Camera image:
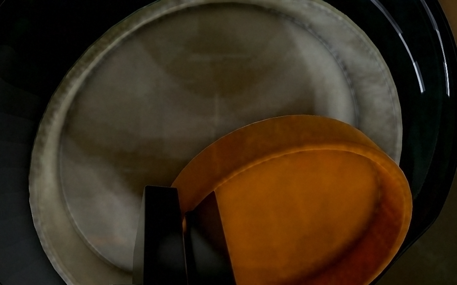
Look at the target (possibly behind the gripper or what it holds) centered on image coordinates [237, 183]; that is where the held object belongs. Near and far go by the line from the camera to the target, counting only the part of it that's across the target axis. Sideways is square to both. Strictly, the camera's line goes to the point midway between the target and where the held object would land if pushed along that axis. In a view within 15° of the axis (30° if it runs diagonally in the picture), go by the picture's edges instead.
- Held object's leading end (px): (275, 214)
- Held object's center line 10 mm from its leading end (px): (289, 244)
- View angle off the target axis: 33°
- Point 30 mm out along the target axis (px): (283, 255)
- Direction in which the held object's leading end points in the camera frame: [-0.23, -0.56, 0.80]
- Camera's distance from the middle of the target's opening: 11.5 cm
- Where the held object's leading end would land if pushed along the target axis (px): (266, 202)
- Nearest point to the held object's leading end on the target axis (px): (244, 195)
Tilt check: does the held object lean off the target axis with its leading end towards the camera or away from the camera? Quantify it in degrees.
8° towards
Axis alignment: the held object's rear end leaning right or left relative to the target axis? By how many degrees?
8° left
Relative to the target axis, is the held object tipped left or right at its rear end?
Left
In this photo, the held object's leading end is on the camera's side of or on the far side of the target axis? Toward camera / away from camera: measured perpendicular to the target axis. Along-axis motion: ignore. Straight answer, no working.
Far side
